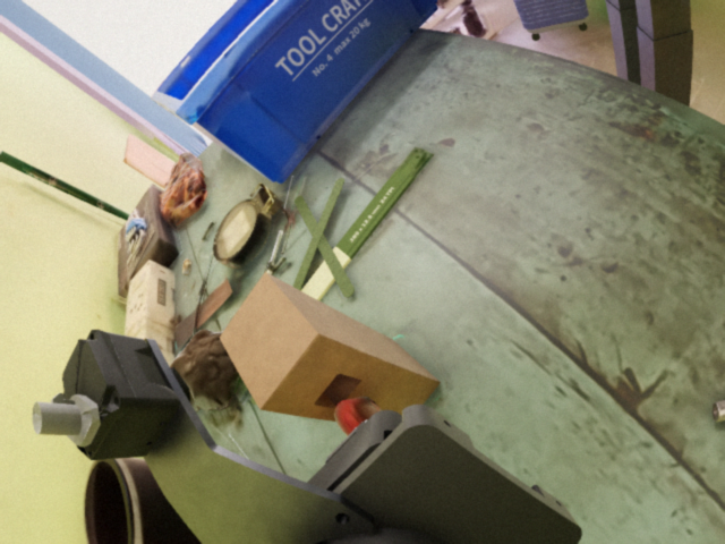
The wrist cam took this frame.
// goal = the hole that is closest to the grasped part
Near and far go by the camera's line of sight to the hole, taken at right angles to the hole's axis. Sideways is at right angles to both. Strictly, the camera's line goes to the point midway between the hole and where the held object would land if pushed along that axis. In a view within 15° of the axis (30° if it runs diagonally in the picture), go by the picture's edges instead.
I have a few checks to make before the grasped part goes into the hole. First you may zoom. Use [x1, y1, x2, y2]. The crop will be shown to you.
[280, 340, 400, 460]
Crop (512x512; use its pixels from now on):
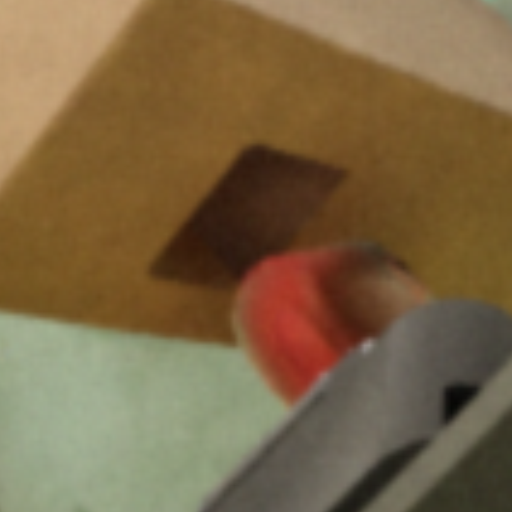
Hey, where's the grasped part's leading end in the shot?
(283, 267)
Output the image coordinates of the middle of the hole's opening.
(249, 222)
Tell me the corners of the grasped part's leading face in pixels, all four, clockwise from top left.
(261, 249), (342, 232), (303, 284), (221, 303)
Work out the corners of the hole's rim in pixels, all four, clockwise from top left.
(250, 141), (350, 171), (248, 295), (141, 275)
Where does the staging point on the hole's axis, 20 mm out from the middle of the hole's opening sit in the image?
(342, 332)
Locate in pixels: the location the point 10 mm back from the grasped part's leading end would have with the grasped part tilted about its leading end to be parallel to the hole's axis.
(329, 321)
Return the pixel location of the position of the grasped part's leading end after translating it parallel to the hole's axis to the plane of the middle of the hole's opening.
(263, 244)
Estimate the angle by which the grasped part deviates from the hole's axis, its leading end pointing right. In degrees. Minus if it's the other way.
-0.7
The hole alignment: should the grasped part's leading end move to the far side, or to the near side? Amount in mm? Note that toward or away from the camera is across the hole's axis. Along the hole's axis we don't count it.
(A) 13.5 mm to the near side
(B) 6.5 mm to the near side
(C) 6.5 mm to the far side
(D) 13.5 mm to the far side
B
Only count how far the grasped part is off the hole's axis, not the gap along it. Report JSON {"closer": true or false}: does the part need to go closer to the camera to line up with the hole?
{"closer": true}
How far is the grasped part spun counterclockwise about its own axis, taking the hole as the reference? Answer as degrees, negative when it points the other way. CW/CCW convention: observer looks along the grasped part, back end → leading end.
12.4
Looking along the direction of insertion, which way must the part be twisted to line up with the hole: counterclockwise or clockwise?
clockwise
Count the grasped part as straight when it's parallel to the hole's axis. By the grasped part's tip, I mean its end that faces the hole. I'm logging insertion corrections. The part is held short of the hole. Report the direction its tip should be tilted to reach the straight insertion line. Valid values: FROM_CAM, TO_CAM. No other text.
FROM_CAM
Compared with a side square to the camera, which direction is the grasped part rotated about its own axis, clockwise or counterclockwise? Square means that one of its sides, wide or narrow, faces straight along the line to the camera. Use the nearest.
counterclockwise
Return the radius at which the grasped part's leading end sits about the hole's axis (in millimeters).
6.5 mm
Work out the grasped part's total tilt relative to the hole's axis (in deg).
8.8°
